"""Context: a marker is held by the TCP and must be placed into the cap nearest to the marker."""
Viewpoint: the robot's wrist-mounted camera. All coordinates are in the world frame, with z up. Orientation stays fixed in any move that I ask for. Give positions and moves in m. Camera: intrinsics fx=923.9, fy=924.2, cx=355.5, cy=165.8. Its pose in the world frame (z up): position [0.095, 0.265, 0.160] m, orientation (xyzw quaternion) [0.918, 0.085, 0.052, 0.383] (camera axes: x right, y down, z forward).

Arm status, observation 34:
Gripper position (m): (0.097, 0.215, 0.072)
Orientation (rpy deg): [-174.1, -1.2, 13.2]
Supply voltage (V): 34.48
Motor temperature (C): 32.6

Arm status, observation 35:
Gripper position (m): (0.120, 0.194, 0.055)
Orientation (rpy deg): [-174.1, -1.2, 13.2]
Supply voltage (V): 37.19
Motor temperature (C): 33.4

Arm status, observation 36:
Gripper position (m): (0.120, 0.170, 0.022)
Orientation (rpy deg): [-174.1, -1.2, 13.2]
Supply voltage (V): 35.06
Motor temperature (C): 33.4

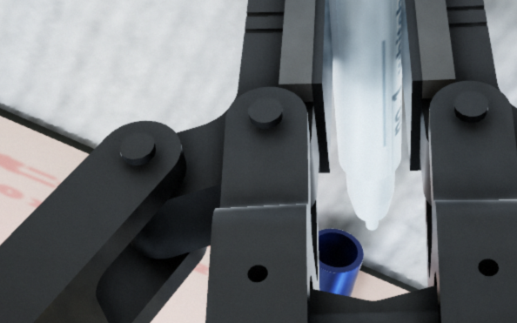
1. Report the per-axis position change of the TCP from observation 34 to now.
(0.023, -0.045, -0.050)

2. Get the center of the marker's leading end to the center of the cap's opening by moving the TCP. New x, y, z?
(0.114, 0.155, 0.019)

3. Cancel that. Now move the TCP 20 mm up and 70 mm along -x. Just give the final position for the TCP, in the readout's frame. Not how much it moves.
(0.050, 0.170, 0.042)
